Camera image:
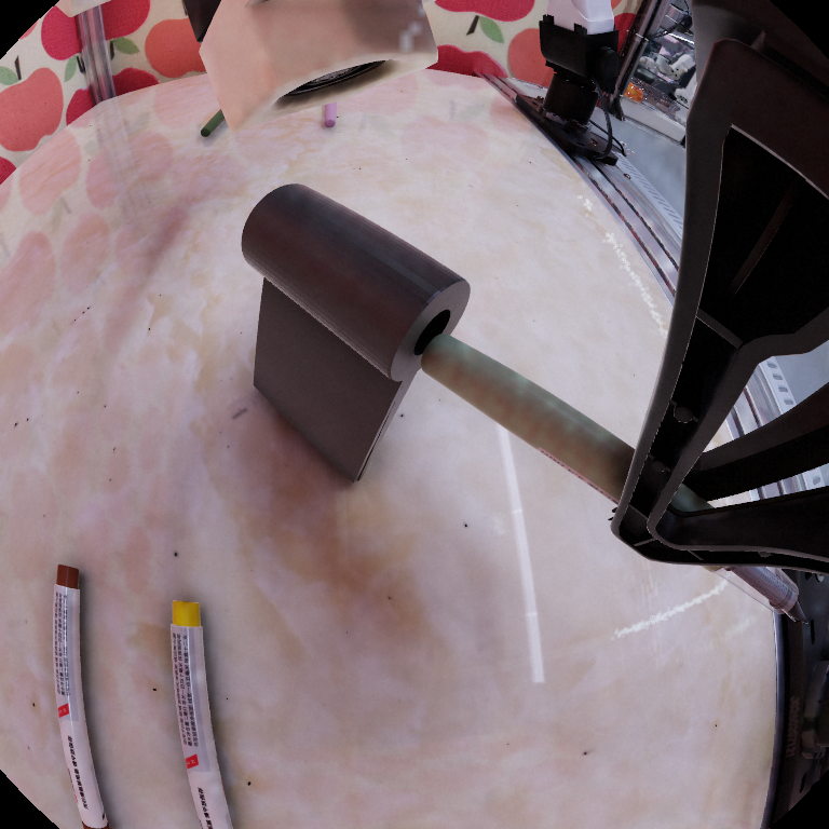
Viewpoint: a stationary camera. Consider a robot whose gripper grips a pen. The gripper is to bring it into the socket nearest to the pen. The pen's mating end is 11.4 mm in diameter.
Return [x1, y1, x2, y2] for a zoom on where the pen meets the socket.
[340, 270, 610, 540]
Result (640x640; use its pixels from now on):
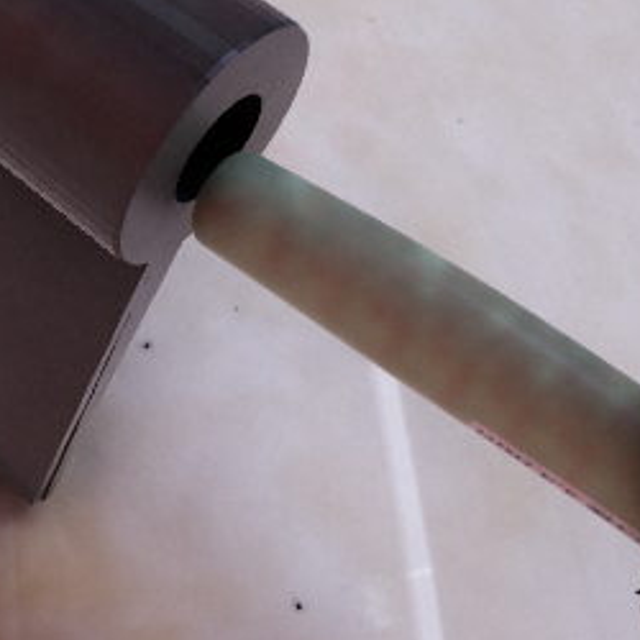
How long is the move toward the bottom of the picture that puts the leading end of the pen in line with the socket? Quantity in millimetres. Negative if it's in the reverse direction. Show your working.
Leading end at (214, 190), socket at (219, 149)
Gap along the axis ≈ 1.7 mm
Pushed straight in, it lands at (200, 179)
Its miss has a component of 35.5 px toward the bottom of the picture
Scale that way ≈ 10.87 px/mm
Offset = 35.5 / 10.87 = 3.3 mm
Answer: -3.3
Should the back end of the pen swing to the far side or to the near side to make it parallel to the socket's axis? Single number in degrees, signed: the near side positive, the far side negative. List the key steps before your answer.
If it were straight, the pen would be seen about 74° from end-on
It's seen about 71° from end-on
Its back end leans 74 - 71 = 3° to the near side, so its leading end points to the far side
Answer: -3
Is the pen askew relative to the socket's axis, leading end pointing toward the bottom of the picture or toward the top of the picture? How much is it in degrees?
6° down
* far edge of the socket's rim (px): (233, 161)
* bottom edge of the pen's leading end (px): (187, 235)
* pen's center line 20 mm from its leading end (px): (401, 305)
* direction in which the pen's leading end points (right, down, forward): [-0.80, -0.54, 0.27]
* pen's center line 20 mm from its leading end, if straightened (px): (387, 326)
